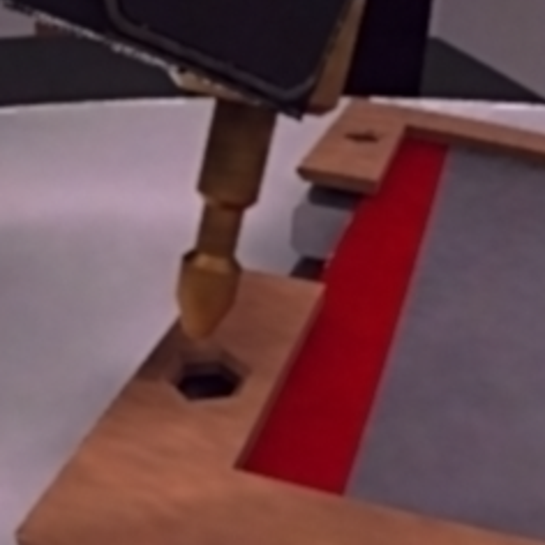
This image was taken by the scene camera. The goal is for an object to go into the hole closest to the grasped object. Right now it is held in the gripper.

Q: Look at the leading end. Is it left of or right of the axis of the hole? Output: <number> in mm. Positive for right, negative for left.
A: -1.1
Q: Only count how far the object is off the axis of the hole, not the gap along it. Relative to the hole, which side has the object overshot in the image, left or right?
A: Left
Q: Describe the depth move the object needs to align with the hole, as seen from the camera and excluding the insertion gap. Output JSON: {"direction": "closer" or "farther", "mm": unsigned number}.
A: {"direction": "farther", "mm": 3.8}
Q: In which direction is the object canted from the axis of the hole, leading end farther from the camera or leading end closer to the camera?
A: closer
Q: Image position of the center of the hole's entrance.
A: [206, 373]
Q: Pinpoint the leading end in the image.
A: [196, 335]
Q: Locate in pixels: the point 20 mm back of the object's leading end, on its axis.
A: [240, 136]
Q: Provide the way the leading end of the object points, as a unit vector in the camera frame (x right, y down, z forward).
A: [-0.23, 0.92, 0.32]
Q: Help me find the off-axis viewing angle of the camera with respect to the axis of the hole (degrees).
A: 53°
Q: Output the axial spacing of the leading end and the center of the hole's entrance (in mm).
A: 7.5 mm
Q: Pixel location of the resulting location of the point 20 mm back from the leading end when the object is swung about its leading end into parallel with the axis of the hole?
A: [199, 143]
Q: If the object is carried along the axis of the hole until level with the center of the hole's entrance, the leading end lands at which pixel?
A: [196, 395]
